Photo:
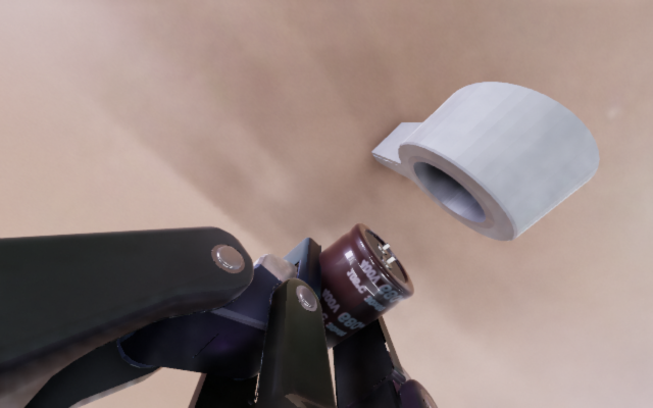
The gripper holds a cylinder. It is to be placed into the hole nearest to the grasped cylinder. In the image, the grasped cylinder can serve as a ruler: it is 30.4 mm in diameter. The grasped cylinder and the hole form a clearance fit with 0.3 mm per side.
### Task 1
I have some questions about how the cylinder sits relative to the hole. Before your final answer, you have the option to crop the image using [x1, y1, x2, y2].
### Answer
[260, 10, 630, 380]
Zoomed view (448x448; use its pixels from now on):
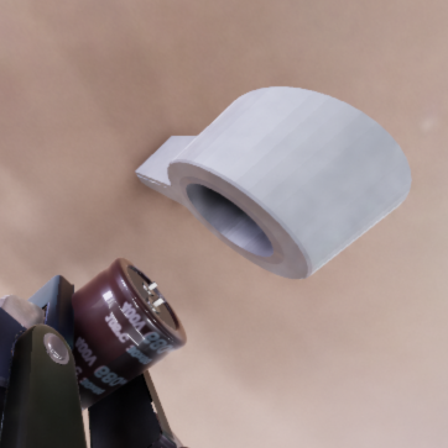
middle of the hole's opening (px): (224, 219)
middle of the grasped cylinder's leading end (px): (159, 290)
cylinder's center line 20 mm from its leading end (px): (108, 327)
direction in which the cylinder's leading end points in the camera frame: [0.71, -0.65, -0.27]
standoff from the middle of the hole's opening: 29.3 mm
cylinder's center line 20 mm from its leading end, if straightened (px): (109, 333)
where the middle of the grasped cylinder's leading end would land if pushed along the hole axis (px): (238, 221)
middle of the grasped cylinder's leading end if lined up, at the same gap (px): (153, 282)
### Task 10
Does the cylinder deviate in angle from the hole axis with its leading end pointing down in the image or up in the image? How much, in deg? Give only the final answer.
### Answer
4° down
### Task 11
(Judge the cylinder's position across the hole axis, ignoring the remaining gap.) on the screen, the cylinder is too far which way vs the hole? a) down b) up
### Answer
a
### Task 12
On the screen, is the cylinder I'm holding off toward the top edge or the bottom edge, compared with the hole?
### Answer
bottom
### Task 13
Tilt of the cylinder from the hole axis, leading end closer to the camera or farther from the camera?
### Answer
closer
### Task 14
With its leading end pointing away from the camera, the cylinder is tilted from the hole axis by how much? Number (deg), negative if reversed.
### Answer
-7
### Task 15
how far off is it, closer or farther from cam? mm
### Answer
closer, 7.1 mm
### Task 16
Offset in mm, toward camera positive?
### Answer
7.1 mm
